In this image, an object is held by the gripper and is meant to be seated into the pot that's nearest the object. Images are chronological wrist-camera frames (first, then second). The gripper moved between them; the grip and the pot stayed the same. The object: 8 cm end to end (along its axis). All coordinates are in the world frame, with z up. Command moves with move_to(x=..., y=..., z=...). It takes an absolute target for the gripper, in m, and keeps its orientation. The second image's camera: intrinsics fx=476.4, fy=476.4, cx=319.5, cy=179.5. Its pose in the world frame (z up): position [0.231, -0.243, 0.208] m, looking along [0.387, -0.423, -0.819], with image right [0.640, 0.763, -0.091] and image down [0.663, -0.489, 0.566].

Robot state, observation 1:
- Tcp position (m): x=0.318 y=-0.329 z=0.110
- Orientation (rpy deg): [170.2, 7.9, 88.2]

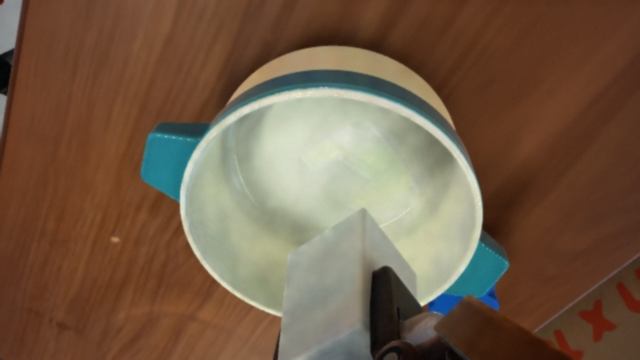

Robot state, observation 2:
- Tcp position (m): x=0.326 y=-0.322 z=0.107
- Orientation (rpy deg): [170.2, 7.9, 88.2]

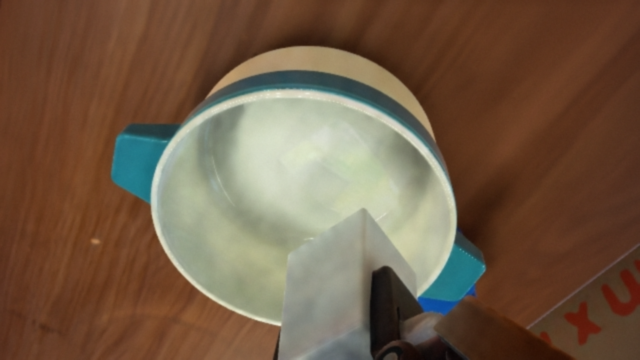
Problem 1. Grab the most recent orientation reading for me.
[170.2, 7.9, 88.2]

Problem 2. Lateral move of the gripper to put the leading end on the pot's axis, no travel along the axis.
move_to(x=0.312, y=-0.339, z=0.107)
